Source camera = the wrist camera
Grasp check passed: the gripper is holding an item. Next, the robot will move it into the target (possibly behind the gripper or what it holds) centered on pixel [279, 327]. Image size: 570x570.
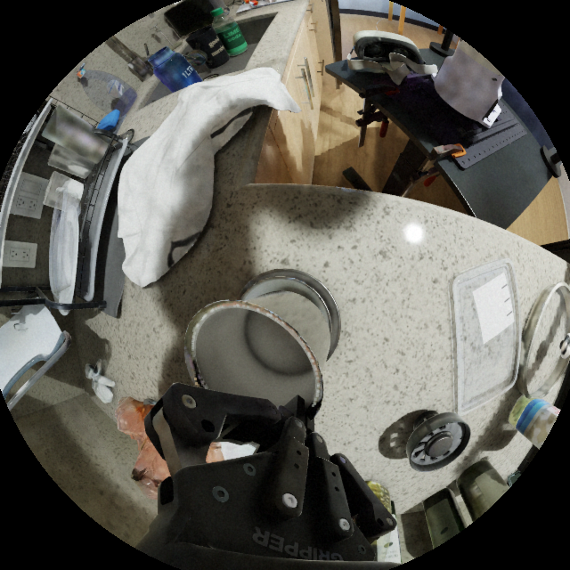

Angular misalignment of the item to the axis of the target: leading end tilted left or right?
right
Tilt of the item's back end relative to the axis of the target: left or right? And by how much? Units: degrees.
left, 7.1°
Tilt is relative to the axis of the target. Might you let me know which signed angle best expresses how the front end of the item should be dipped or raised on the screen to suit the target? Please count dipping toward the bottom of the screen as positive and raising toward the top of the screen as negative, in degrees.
+7.8°
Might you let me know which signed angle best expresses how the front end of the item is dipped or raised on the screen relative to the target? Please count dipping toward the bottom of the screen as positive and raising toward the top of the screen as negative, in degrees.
-7.8°
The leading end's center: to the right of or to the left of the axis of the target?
right
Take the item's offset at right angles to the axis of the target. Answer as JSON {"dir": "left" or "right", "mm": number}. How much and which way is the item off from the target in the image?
{"dir": "right", "mm": 10.6}
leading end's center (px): (284, 335)
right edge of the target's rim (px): (329, 329)
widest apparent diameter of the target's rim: 96 px
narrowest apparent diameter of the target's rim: 91 px
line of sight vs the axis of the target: 18.3°
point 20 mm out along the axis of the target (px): (274, 331)
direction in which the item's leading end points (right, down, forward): [0.33, -0.14, 0.93]
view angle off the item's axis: 29.4°
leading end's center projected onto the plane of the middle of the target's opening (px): (289, 330)
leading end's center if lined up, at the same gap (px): (274, 332)
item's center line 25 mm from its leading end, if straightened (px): (278, 342)
